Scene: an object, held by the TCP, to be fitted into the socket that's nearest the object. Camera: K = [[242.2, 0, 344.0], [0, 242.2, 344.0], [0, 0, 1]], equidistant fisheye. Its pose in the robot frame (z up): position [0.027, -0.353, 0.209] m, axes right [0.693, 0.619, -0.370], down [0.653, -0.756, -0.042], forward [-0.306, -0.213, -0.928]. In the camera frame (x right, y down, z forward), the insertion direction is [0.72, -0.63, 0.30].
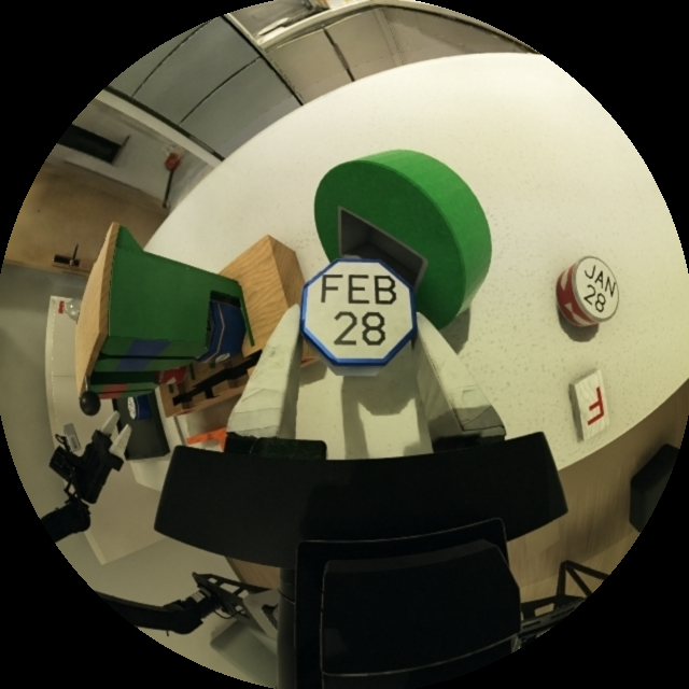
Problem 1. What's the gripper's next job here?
Tilt the object's back end 3 degrees up in the image and 6 degrees towards the camera, pivoting on its leading end. Twist it 7 degrees counterclockwise, as seen from its back end. Shift the object 20 mm up in the image and 2 mm towards the camera. Then slide it straight in.
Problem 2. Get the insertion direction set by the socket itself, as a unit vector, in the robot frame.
[0.00, 0.86, -0.51]
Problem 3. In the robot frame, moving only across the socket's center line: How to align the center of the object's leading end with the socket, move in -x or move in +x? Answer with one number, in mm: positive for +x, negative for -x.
-16
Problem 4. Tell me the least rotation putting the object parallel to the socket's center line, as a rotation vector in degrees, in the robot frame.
[-7, 0, 0]
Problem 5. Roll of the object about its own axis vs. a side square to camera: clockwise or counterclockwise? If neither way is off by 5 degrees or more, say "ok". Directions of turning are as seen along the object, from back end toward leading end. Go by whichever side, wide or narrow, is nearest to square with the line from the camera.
counterclockwise
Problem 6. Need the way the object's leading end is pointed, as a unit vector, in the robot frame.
[0.00, 0.91, -0.40]
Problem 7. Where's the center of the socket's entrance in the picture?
[375, 256]
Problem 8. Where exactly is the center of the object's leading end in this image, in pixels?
[391, 288]
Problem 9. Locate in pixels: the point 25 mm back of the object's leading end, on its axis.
[359, 317]
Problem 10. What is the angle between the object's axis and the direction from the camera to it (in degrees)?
63
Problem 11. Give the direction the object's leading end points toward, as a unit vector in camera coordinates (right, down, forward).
[0.71, -0.68, 0.18]
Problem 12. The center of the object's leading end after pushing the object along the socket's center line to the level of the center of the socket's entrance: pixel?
[394, 285]
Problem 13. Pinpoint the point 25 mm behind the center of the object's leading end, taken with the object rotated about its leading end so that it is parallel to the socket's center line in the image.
[359, 314]
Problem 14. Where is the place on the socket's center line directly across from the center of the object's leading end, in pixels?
[371, 259]
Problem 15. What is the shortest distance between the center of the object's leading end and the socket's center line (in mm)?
20
